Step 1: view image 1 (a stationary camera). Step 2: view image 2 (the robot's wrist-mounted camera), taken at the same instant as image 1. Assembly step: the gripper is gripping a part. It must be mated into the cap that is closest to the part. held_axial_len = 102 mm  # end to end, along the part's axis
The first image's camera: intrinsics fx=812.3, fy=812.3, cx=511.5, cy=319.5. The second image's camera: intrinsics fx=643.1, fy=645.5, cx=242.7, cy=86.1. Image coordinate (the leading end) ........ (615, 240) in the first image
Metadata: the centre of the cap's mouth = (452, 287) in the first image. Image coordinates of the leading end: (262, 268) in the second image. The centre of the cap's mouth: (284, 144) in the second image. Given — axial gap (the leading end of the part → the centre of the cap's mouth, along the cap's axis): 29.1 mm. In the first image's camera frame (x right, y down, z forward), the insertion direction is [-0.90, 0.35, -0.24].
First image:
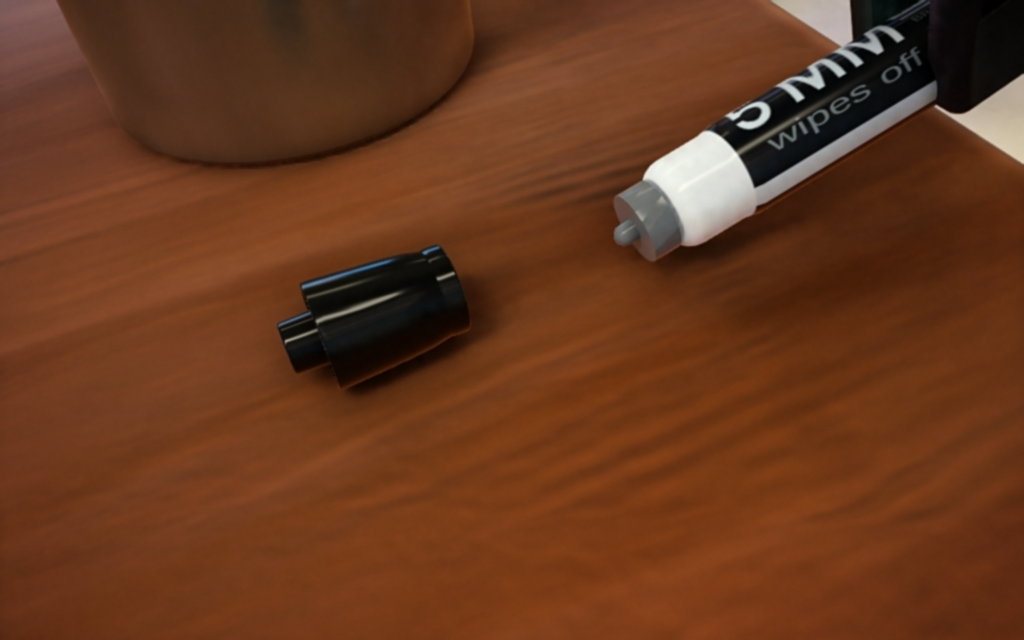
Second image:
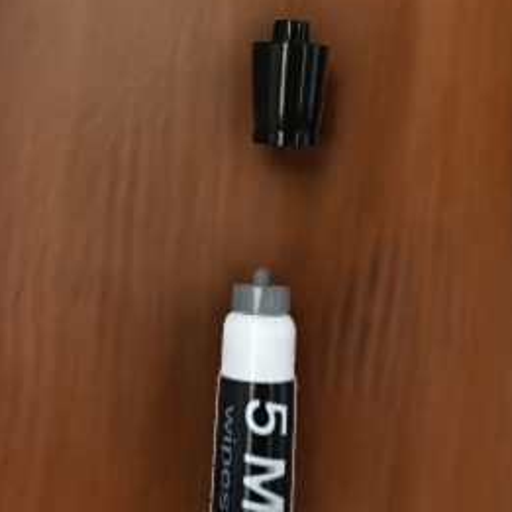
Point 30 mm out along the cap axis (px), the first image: (610, 228)
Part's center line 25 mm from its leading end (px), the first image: (735, 168)
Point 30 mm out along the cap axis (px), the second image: (276, 273)
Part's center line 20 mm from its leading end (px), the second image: (258, 360)
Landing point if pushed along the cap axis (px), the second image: (270, 143)
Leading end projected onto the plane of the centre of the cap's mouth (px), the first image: (460, 299)

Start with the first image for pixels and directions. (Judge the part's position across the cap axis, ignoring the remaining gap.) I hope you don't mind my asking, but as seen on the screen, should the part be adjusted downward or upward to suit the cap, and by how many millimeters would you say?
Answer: Upward, 2.3 mm

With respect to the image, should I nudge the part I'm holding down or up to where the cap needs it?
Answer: up

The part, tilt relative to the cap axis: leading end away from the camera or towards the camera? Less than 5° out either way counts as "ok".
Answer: Away

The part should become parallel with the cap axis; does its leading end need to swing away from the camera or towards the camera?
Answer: Towards

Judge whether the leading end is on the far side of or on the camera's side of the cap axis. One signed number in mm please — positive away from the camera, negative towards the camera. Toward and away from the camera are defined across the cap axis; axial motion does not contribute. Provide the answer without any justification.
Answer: -2.3

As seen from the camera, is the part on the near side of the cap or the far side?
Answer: near

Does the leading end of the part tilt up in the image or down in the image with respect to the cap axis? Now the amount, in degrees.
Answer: 10.2° down

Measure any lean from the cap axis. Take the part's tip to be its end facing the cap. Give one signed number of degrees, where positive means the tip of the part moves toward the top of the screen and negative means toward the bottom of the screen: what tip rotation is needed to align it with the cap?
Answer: 10.2
